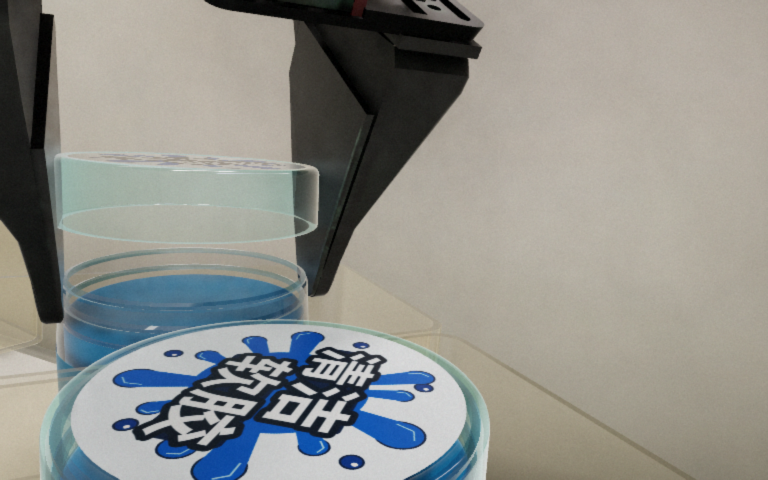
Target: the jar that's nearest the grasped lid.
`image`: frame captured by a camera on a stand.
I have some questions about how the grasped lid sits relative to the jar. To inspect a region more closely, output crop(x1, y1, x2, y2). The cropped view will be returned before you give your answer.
crop(0, 10, 440, 450)
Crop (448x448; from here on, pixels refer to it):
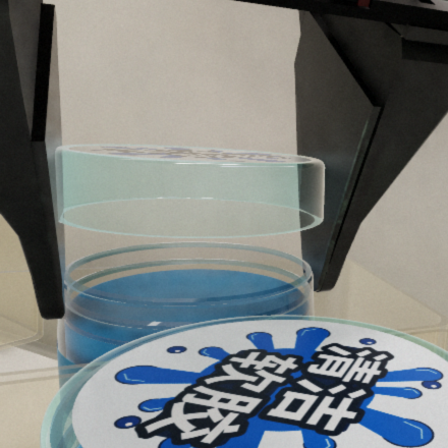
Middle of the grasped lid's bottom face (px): (196, 214)
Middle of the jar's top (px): (194, 265)
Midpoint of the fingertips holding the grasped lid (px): (192, 265)
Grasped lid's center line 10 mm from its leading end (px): (197, 176)
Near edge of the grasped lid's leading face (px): (197, 238)
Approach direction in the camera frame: [-0.07, 0.98, 0.19]
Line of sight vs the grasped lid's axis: 81.1 degrees
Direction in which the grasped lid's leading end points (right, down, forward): [-0.07, 0.98, 0.17]
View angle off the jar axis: 75.5 degrees
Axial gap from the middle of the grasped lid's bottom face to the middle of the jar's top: 14 mm
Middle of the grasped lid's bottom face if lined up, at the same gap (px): (195, 212)
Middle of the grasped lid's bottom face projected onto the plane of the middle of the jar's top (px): (196, 268)

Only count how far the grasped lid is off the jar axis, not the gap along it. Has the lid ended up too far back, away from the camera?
No

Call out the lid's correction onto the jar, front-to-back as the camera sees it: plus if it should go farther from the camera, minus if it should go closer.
+3 mm

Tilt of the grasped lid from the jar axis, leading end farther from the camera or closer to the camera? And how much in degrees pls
0.8 degrees closer
